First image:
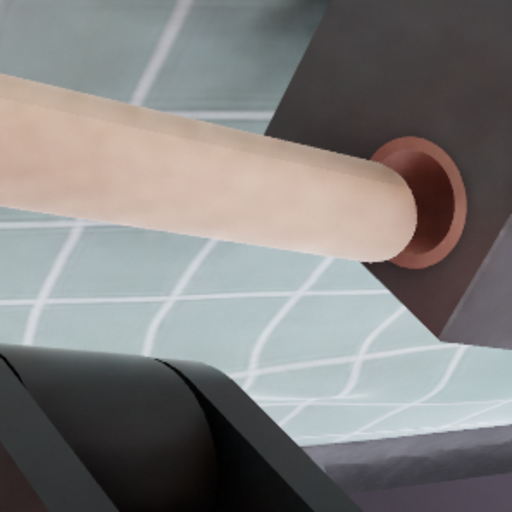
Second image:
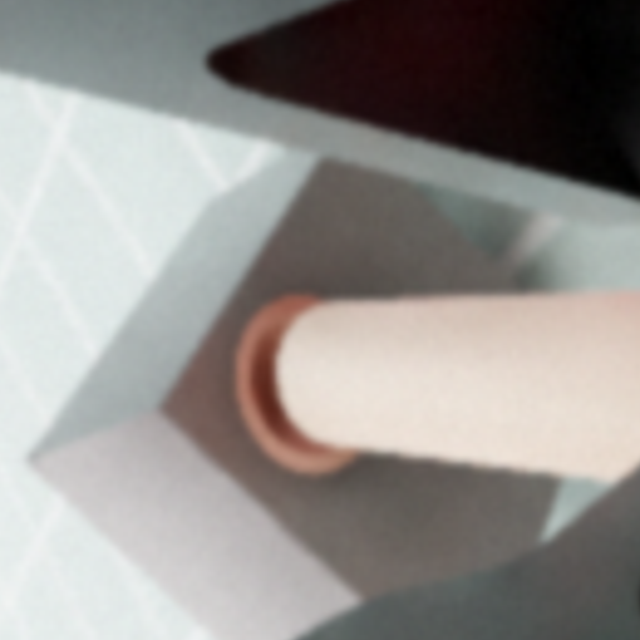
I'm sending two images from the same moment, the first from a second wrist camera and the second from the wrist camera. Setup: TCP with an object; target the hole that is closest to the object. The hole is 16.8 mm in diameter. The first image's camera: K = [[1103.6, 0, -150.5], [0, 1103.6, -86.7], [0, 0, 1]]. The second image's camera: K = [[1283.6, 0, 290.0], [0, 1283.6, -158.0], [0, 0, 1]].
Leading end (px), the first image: (378, 213)
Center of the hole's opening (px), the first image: (409, 201)
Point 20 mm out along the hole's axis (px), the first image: (314, 185)
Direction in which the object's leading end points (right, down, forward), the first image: [0.82, 0.25, 0.52]
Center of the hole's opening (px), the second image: (308, 381)
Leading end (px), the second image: (321, 371)
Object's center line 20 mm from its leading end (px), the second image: (419, 375)
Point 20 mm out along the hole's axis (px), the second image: (400, 348)
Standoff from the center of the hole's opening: 7 mm
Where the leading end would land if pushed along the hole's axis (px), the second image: (290, 383)
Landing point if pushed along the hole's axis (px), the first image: (412, 218)

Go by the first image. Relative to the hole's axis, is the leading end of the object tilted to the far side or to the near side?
Far side

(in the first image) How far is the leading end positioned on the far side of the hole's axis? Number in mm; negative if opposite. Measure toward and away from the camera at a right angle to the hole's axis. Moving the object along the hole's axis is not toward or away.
-1

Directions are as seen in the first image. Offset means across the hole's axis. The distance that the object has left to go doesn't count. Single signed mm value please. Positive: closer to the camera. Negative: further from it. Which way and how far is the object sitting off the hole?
1
